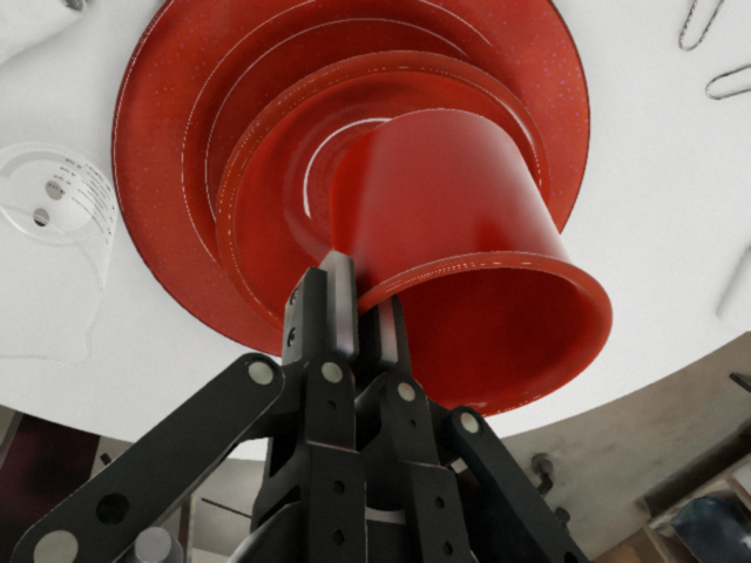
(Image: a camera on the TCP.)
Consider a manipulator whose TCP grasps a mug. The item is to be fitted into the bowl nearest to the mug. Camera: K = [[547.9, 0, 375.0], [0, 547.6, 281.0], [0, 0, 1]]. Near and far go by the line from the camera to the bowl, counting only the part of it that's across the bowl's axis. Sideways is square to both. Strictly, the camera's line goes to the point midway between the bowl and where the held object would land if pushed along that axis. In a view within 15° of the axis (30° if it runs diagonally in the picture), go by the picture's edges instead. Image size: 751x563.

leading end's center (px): (426, 192)
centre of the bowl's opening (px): (389, 229)
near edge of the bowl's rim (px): (314, 92)
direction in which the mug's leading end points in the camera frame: [-0.10, -0.75, 0.65]
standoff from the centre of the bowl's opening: 30.5 mm
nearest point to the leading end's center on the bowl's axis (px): (404, 263)
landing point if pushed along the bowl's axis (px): (408, 162)
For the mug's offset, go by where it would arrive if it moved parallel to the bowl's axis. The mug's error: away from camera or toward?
Toward the camera.
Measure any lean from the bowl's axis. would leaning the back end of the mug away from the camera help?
no
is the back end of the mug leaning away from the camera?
yes
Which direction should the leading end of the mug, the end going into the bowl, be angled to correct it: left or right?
left
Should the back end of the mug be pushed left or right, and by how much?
Right, 11°
